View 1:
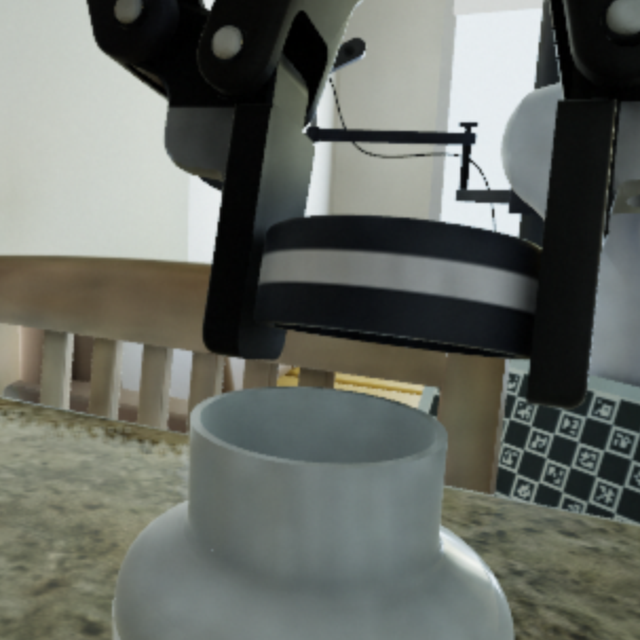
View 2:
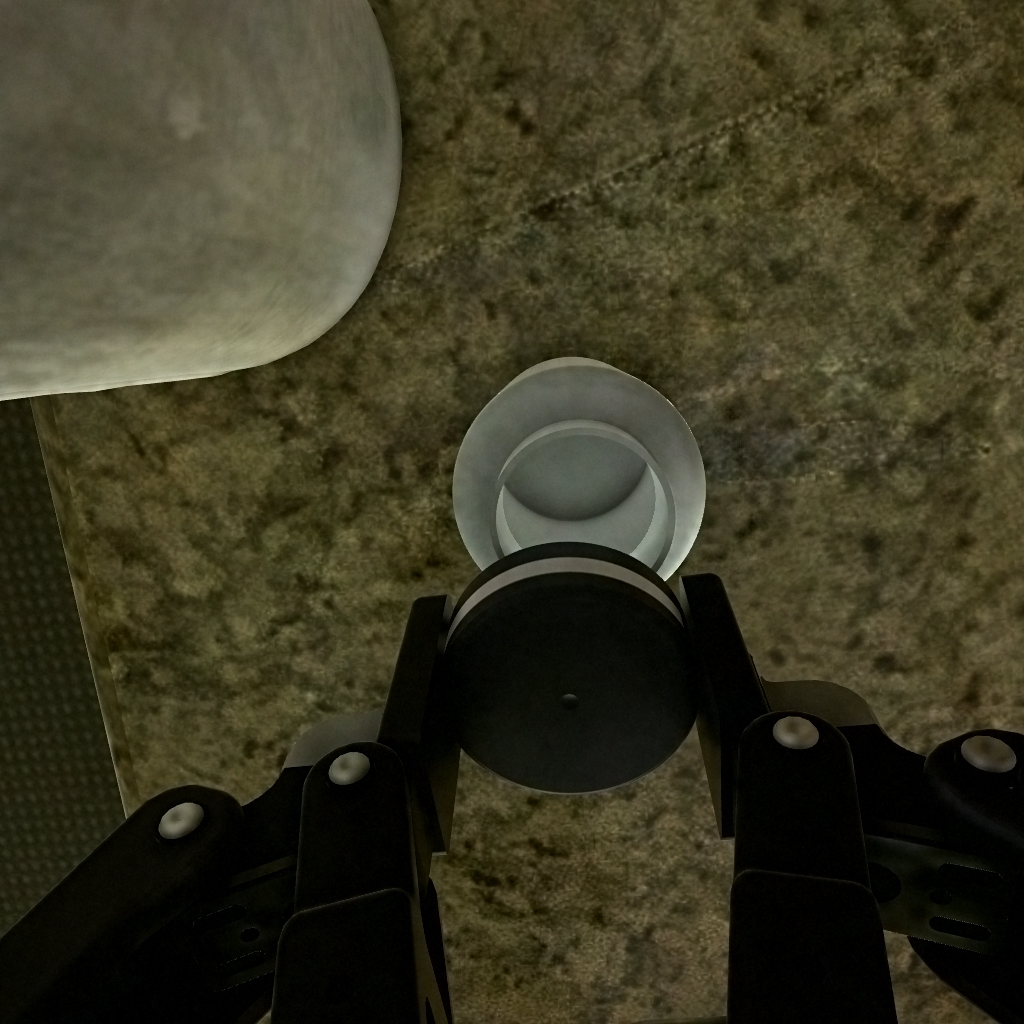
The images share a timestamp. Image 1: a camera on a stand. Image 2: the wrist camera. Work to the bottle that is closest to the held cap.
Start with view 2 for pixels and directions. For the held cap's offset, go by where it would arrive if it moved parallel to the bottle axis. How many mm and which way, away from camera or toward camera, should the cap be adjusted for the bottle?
19 mm toward the camera.
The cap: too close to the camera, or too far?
Too far
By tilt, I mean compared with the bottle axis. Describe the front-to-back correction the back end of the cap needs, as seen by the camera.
Leaning toward the camera
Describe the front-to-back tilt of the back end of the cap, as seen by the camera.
Leaning away from the camera
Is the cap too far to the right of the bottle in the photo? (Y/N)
N
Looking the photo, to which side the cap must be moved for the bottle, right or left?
Right
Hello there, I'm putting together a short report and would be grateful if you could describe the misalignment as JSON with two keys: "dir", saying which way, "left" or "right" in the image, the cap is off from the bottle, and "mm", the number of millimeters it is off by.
{"dir": "left", "mm": 4}
